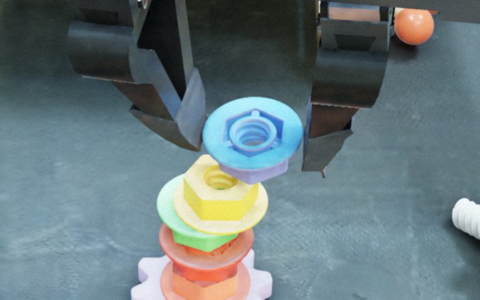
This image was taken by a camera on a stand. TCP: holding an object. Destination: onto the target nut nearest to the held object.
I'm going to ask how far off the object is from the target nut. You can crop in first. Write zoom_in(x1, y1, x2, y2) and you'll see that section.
zoom_in(140, 60, 350, 270)
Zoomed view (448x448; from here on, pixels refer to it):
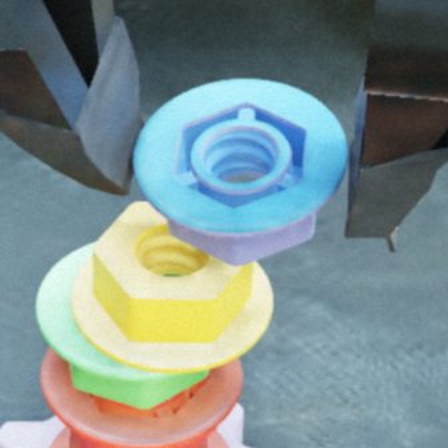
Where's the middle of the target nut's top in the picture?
(173, 248)
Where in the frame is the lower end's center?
(244, 205)
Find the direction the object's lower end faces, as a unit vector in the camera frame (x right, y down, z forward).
[0.06, 0.68, 0.73]
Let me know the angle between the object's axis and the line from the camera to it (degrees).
43°
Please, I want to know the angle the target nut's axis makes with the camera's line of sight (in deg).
47°
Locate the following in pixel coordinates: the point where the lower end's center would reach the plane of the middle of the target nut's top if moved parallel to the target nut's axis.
(241, 245)
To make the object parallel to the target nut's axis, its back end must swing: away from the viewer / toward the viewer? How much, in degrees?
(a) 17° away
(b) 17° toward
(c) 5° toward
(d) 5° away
d
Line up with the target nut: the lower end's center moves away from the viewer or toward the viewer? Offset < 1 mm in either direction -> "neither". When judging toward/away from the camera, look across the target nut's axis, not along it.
toward
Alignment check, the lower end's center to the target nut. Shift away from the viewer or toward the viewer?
toward
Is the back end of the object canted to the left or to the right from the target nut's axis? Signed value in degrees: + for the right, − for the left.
-5
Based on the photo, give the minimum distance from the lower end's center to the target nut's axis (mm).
11.5 mm
